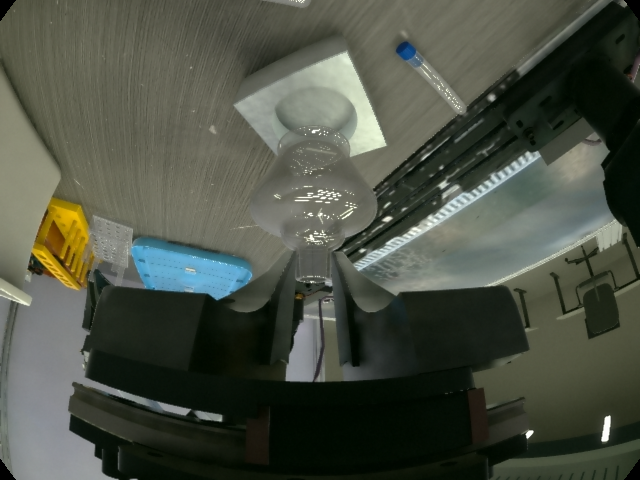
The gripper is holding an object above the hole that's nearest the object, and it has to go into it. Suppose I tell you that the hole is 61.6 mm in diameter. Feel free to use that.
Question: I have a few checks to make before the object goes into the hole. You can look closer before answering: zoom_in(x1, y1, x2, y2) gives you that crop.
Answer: zoom_in(170, 40, 480, 350)
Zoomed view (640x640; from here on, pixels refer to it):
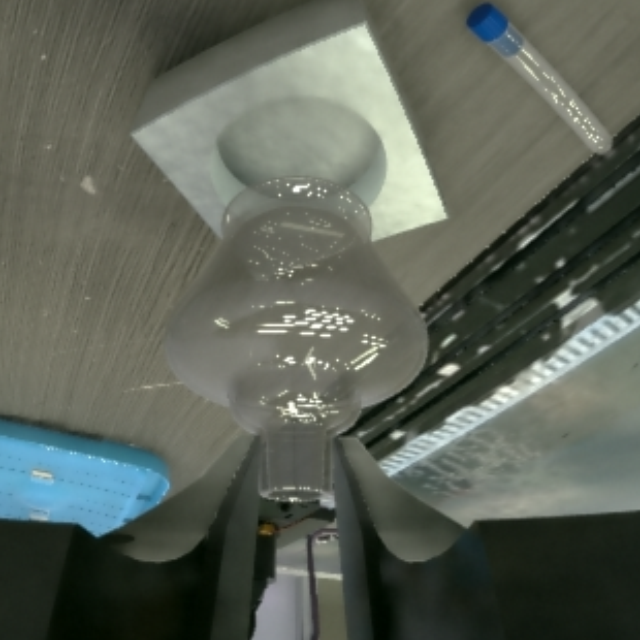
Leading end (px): (297, 223)
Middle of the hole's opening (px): (298, 171)
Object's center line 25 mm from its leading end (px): (296, 286)
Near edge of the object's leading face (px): (296, 172)
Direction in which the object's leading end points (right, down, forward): [0.00, -0.95, 0.32]
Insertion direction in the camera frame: [-0.02, -0.87, 0.48]
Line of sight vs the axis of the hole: 36°
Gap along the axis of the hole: 19 mm
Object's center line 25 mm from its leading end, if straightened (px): (297, 277)
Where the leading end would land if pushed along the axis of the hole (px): (297, 189)
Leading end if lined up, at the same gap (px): (298, 205)

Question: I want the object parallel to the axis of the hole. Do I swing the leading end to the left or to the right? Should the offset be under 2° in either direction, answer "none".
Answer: none

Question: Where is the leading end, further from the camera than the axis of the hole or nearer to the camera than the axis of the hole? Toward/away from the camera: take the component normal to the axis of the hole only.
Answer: Further

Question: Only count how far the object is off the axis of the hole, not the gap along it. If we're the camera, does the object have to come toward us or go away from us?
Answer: toward us

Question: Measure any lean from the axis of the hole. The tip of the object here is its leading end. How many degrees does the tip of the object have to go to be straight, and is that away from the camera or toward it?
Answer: 10°, away from the camera
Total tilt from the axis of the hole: 10°
